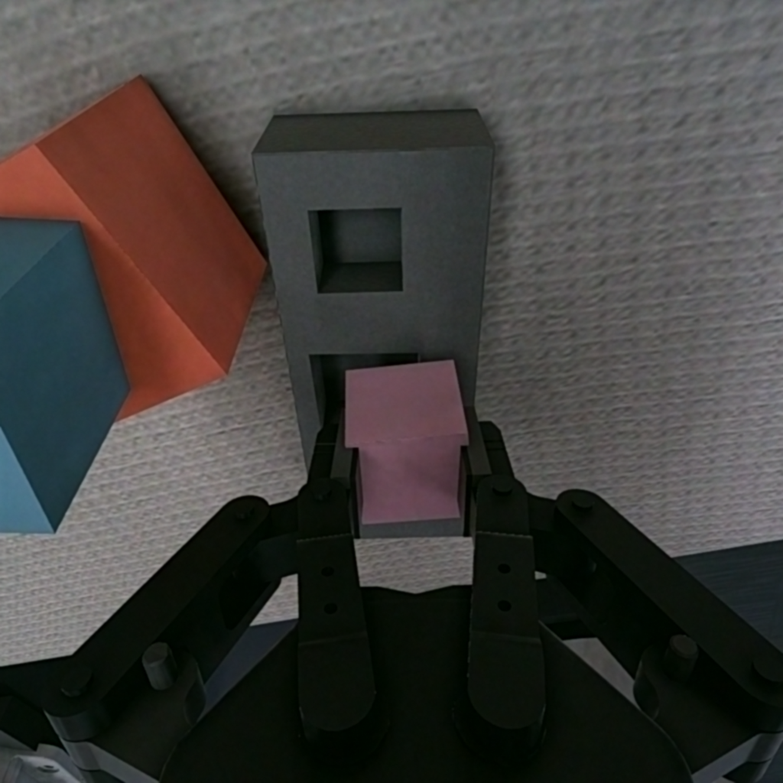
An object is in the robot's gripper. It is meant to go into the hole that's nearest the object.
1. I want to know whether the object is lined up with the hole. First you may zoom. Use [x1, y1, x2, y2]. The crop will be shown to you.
[280, 240, 610, 570]
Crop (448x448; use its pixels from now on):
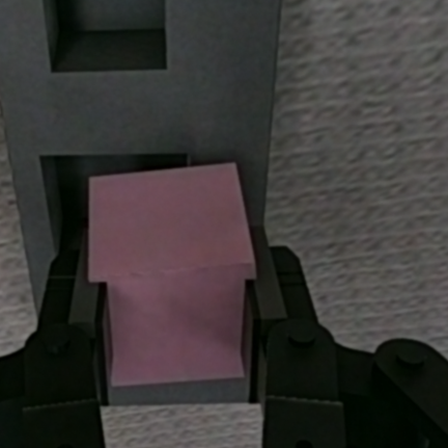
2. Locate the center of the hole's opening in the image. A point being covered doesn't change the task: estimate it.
(119, 212)
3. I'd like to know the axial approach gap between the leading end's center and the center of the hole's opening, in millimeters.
8 mm
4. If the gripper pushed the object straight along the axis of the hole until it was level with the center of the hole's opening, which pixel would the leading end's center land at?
(171, 206)
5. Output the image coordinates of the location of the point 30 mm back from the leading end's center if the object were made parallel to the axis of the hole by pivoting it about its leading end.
(175, 315)
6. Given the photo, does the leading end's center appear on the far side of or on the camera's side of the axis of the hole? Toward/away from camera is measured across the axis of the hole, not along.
Camera's side
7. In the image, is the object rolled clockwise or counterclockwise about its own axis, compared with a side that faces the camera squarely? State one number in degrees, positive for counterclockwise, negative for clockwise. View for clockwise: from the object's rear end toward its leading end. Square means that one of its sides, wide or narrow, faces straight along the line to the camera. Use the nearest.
5
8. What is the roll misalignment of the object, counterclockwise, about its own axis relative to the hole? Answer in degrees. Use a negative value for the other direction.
6
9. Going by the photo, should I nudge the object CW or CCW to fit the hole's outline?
Nudge it 6° CW.
